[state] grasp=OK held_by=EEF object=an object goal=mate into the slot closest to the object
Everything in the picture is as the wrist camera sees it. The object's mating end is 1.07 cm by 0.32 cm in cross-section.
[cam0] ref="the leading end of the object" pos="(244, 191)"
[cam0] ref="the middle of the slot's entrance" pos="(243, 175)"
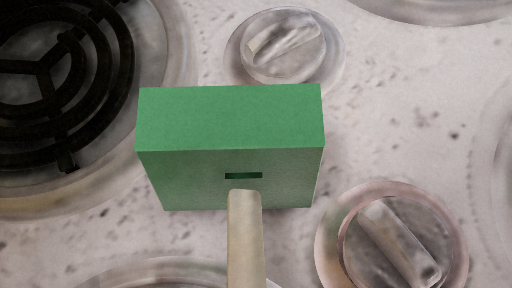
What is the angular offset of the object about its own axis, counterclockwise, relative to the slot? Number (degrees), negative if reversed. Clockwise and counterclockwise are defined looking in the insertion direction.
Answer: -10

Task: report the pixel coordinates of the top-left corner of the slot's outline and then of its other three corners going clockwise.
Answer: (223, 172), (262, 172), (262, 178), (224, 179)

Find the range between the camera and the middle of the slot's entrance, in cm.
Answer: 18.1 cm

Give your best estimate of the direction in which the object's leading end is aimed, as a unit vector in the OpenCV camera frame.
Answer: [-0.01, -0.85, 0.52]

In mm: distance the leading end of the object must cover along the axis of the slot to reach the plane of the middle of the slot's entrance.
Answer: 6.6 mm

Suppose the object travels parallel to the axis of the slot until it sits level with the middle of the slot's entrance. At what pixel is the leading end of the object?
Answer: (244, 172)
